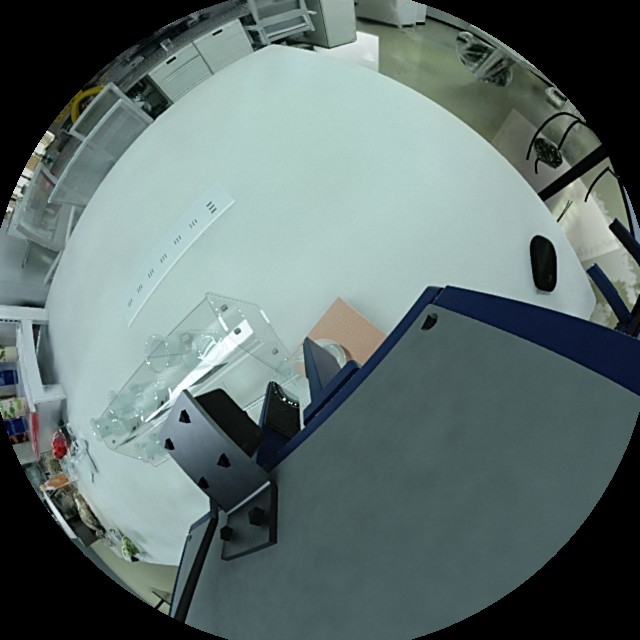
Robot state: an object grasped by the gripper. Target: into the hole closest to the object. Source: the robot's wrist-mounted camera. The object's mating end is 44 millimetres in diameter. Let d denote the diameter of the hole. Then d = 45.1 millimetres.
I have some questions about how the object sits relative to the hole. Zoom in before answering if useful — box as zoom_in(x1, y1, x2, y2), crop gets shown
zoom_in(280, 290, 380, 390)
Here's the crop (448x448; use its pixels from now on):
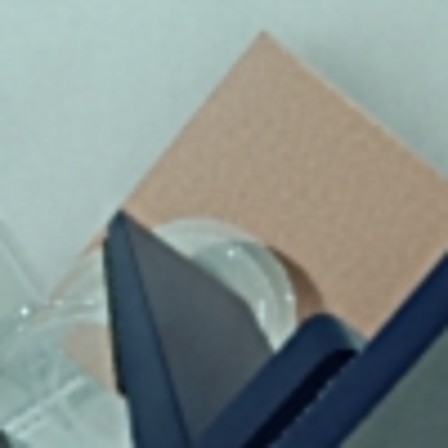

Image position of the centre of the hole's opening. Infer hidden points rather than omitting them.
x=238, y=331

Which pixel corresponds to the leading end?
x=202, y=313

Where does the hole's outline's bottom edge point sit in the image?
x=238, y=421

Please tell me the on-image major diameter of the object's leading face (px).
189 px

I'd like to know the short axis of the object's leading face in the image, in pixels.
182 px

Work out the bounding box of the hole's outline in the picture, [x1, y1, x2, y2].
[149, 240, 330, 420]

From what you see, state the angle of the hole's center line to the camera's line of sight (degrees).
10°

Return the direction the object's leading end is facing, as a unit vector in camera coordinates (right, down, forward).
[0.23, 0.00, 0.97]

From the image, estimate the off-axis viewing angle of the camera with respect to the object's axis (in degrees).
15°

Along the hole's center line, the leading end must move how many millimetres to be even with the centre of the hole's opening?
Unclear when looking along the axis: roughly 16 to 43 mm. A side view would help.

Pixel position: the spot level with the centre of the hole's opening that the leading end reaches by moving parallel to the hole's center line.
x=212, y=302

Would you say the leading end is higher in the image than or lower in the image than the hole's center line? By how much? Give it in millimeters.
higher, 7 mm

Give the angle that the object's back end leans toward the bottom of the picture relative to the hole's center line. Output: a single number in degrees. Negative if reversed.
+2

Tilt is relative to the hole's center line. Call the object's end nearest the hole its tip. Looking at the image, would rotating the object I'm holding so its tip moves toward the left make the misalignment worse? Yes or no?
No

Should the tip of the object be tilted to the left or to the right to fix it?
The tip should be tilted to the left.
